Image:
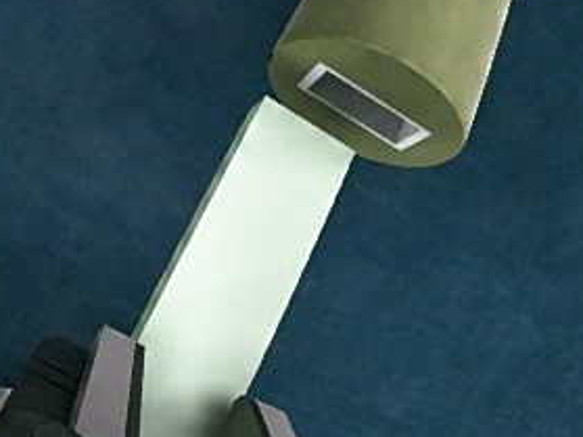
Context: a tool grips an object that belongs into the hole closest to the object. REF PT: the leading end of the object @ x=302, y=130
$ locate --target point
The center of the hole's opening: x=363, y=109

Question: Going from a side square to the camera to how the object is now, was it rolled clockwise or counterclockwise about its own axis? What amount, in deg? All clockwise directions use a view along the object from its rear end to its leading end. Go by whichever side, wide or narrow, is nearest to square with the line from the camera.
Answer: 14° clockwise
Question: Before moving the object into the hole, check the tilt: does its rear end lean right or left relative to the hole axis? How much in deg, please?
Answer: 1° right
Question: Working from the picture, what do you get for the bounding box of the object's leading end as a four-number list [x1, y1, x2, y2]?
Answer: [250, 95, 355, 161]
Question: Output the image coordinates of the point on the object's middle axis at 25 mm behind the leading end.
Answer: x=241, y=254
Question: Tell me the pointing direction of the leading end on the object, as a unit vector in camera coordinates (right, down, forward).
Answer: [0.41, -0.81, 0.42]
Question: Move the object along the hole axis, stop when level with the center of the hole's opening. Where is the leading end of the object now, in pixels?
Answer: x=321, y=91
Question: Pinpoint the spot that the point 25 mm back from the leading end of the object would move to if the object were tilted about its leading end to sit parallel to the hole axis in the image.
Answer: x=239, y=253
